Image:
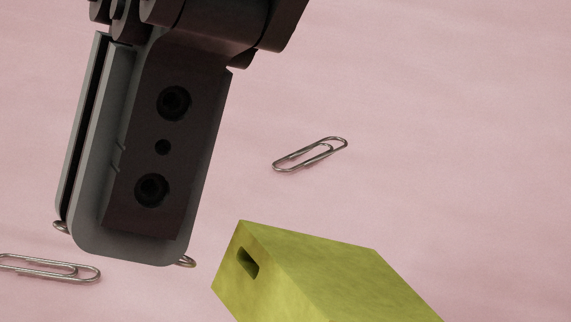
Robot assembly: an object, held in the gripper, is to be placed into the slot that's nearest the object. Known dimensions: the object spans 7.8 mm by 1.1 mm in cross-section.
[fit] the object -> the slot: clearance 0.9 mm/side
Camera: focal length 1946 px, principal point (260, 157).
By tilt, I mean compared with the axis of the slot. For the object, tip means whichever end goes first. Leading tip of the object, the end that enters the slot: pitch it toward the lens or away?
Away

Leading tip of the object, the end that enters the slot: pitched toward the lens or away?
Toward the lens

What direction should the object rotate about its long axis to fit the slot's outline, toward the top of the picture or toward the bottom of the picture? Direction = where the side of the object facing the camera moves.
Down

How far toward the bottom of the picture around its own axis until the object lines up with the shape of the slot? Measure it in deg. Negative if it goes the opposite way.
9

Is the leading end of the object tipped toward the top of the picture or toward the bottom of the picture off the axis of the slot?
Down

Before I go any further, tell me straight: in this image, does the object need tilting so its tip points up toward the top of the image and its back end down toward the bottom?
Yes

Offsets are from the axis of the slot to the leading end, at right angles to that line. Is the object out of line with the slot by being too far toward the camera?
No

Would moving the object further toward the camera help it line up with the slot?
Yes
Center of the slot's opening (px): (247, 262)
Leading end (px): (196, 263)
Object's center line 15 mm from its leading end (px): (121, 243)
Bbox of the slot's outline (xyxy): [236, 246, 259, 278]
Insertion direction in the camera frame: [0.84, 0.21, 0.51]
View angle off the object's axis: 73°
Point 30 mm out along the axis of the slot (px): (108, 233)
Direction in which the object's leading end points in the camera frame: [0.91, 0.27, 0.30]
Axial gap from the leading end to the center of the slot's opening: 9.3 mm
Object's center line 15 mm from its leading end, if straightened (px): (126, 249)
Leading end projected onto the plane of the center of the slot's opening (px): (237, 272)
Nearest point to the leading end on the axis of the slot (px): (205, 253)
